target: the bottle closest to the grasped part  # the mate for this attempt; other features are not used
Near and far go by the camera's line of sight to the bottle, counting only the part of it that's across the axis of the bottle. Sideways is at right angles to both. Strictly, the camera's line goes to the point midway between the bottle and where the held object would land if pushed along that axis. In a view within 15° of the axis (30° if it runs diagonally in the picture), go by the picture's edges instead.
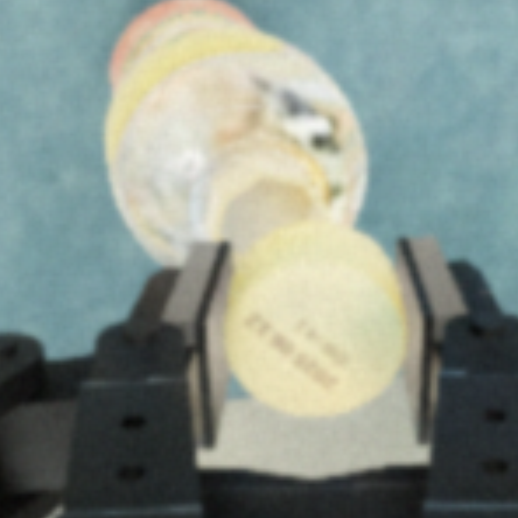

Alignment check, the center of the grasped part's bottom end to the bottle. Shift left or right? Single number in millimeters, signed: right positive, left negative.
-0.8
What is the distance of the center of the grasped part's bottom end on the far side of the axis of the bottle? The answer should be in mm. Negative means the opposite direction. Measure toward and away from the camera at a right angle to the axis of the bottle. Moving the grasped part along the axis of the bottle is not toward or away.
5.9
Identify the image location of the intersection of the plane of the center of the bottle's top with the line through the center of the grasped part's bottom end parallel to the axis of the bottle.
(288, 251)
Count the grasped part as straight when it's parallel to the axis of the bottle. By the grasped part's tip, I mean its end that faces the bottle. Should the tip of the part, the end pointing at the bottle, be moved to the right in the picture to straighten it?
No
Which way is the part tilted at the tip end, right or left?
Right
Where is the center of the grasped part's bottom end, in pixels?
(315, 300)
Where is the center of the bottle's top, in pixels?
(272, 230)
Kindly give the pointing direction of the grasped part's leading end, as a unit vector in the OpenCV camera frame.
[0.04, -0.15, 0.99]
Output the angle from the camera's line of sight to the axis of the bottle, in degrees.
22
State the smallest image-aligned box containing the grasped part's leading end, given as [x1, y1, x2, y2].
[229, 220, 400, 374]
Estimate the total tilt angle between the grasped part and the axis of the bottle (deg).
12
